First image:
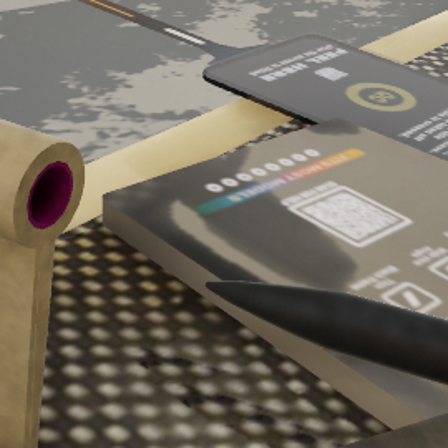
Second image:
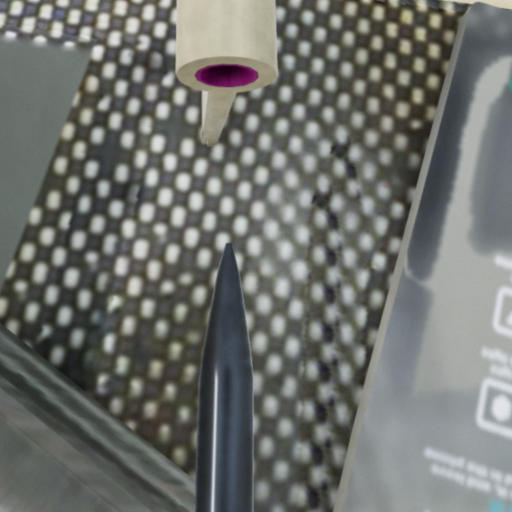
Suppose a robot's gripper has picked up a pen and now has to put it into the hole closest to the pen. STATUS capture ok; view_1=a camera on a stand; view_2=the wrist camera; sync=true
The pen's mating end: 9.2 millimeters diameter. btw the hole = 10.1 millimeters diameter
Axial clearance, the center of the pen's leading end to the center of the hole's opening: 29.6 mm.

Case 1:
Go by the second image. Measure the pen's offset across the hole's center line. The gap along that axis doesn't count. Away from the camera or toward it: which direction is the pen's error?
Away from the camera.

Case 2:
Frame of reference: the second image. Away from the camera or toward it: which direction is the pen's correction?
Toward the camera.

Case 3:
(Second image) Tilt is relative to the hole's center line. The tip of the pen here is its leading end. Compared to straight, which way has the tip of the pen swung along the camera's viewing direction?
Away from the camera

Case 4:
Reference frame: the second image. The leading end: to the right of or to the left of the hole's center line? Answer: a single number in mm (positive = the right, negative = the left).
0.1

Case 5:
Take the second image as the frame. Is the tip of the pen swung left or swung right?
It's swung right.

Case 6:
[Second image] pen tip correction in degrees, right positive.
-1.6
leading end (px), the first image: x=207, y=284
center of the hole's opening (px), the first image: x=50, y=195
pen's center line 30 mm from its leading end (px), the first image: x=382, y=334
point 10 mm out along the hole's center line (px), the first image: x=102, y=213
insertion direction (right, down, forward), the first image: [-0.92, -0.29, 0.25]
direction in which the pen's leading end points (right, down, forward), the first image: [-0.92, -0.21, 0.32]
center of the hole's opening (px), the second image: x=226, y=76
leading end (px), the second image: x=228, y=243
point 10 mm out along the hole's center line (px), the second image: x=227, y=129
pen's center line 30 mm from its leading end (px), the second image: x=225, y=427
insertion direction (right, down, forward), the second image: [-0.02, -0.97, 0.22]
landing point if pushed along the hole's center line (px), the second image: x=227, y=88
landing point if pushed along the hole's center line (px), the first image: x=51, y=228

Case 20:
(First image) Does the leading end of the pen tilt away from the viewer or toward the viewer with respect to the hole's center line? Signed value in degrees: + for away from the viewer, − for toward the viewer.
4.6

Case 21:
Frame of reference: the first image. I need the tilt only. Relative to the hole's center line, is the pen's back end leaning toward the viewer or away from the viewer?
toward
